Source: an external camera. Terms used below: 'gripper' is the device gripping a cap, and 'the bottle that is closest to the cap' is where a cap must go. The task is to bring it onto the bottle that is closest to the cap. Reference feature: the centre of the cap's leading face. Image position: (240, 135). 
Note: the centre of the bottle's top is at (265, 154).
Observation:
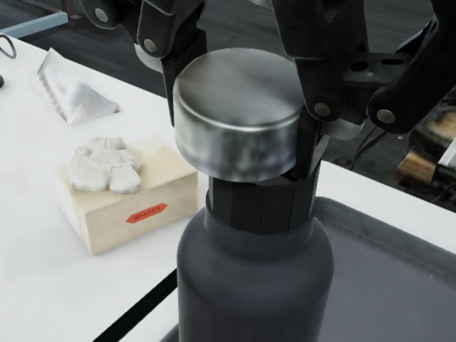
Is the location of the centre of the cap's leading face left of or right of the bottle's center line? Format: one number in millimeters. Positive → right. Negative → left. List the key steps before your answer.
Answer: Lower end at (240, 135), bottle at (265, 154)
Gap along the axis ≈ 8.8 mm
Pushed straight on, it lands at (239, 154)
Its miss has a component of 25.6 px left
Scale that way ≈ 2.55 px/mm
Offset = 25.6 / 2.55 = 10.0 mm
Answer: -10.0
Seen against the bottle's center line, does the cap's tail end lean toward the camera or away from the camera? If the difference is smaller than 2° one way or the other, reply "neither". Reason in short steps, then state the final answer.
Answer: If it were straight, the cap would be seen about 58° from end-on
It's seen about 49° from end-on
Its tail end leans 58 - 49 = 9° toward the camera, so its lower end points away from the camera
Answer: toward
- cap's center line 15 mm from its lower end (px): (243, 103)
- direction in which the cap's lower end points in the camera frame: [-0.04, 0.70, 0.71]
